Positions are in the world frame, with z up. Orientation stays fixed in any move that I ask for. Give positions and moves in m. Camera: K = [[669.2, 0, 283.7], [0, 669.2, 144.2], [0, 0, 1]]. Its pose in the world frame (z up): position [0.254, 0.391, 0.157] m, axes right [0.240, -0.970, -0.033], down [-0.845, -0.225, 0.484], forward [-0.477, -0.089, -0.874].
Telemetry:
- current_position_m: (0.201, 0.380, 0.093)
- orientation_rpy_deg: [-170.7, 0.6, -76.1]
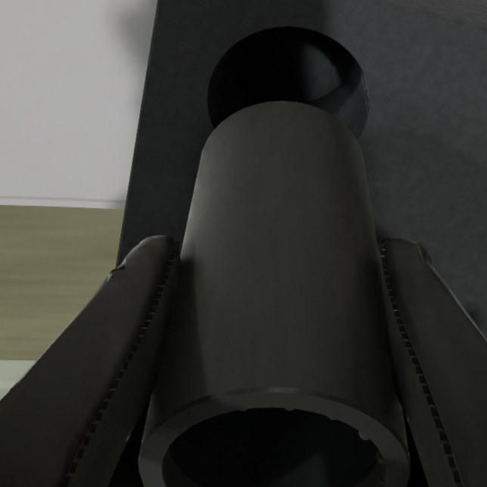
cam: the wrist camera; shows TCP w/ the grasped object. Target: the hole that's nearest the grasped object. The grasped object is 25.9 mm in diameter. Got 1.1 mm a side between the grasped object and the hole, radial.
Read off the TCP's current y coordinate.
0.380
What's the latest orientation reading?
[-170.7, 0.6, -76.1]
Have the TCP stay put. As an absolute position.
(0.201, 0.380, 0.093)
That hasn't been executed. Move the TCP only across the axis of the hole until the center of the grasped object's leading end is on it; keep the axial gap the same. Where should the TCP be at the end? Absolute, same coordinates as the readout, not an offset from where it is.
(0.206, 0.381, 0.093)
